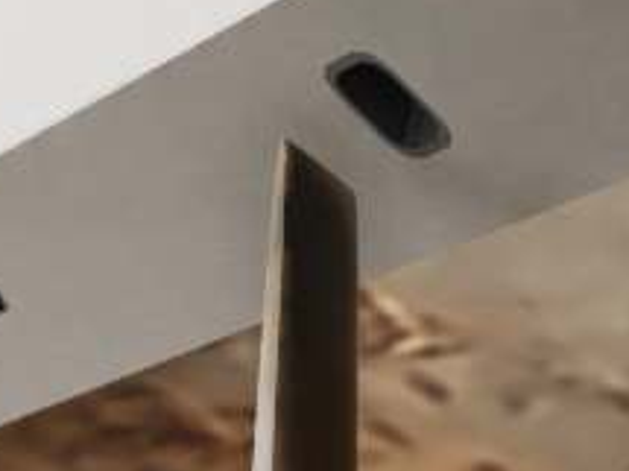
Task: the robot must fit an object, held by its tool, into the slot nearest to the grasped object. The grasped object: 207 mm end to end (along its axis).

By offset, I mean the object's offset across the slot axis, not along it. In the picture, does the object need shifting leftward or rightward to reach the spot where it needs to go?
It needs shifting rightward.

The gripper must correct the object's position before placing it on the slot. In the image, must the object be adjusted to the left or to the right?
To the right

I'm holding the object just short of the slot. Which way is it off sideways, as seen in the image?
Left.

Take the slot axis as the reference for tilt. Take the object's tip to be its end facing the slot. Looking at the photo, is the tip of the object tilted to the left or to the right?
To the left.

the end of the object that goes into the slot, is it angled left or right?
left
